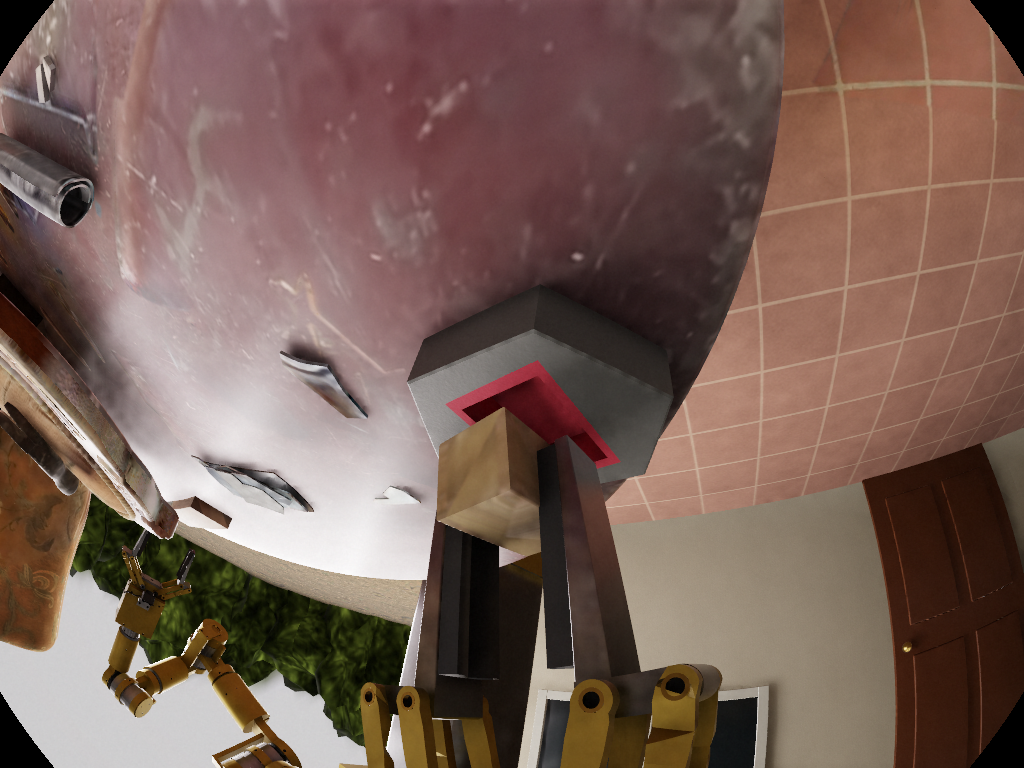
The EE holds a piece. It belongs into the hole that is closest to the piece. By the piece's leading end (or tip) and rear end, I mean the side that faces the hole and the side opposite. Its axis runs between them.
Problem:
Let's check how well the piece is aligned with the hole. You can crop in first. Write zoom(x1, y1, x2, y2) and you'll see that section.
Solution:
zoom(330, 270, 660, 600)
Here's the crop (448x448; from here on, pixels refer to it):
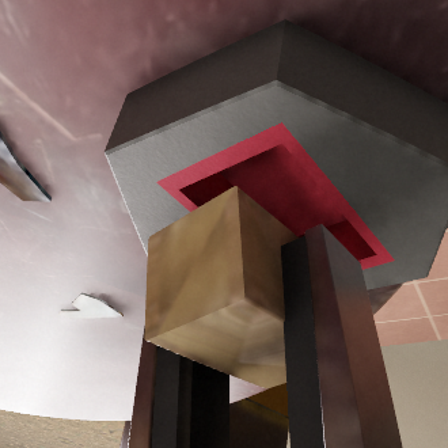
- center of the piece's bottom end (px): (249, 254)
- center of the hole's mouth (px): (282, 224)
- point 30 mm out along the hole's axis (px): (270, 320)
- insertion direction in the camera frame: [0.14, -0.75, 0.64]
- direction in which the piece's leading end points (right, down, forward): [-0.06, -0.75, 0.66]
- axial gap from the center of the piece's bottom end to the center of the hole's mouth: 13.3 mm
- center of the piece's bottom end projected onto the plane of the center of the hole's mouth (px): (255, 214)
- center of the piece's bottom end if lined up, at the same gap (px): (277, 265)
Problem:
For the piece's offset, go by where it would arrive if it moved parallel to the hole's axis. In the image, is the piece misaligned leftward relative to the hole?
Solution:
Yes
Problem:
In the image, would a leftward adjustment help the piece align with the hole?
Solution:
No
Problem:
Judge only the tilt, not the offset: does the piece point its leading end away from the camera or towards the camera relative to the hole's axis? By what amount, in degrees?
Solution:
1° away
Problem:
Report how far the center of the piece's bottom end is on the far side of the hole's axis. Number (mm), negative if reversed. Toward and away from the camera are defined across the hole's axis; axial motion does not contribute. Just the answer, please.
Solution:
-3.5
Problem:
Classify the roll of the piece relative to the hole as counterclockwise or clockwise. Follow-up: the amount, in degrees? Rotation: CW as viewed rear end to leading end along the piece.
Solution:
0°
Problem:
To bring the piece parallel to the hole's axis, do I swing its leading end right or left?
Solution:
right
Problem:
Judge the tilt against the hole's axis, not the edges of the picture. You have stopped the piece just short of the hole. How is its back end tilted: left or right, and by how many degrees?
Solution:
Right, 11°
